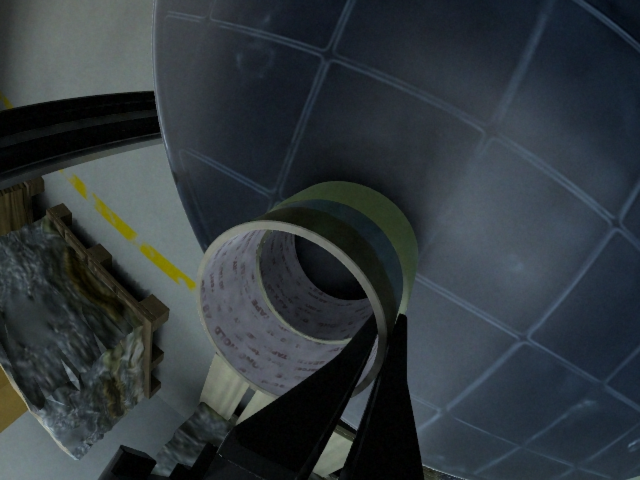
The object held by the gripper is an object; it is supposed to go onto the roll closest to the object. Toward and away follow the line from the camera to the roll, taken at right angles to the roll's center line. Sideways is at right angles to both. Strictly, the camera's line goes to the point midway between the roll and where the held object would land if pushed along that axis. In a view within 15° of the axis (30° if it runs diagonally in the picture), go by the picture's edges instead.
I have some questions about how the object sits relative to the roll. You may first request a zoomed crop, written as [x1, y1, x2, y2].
[190, 100, 490, 400]
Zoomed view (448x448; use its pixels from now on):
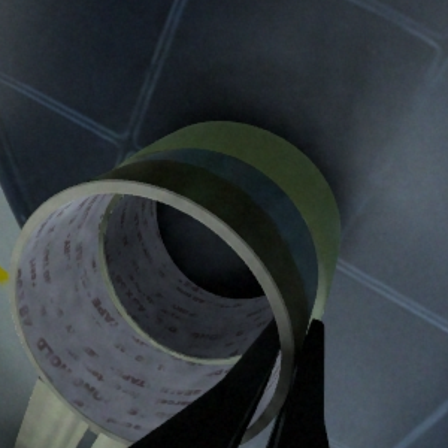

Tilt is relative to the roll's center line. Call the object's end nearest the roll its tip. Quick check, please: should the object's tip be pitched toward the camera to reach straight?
Yes

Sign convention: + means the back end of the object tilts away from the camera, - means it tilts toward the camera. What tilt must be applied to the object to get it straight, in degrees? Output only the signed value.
+6

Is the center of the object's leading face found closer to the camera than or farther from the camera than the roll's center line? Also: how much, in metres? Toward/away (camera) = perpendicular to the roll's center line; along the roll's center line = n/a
Closer, 0.0081 m

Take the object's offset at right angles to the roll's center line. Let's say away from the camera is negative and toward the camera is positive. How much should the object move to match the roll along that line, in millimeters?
-8.1 mm

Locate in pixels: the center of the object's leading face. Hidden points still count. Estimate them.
[195, 269]

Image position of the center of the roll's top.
[192, 278]

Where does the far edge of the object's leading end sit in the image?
[139, 341]

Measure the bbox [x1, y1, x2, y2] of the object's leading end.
[91, 148, 318, 370]

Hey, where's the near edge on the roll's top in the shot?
[267, 179]

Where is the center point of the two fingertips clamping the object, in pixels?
[299, 325]

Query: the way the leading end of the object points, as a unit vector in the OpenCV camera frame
[0.35, -0.27, 0.90]

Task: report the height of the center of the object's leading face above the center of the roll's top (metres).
0.0053 m

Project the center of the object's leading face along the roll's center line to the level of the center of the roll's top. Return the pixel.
[201, 262]
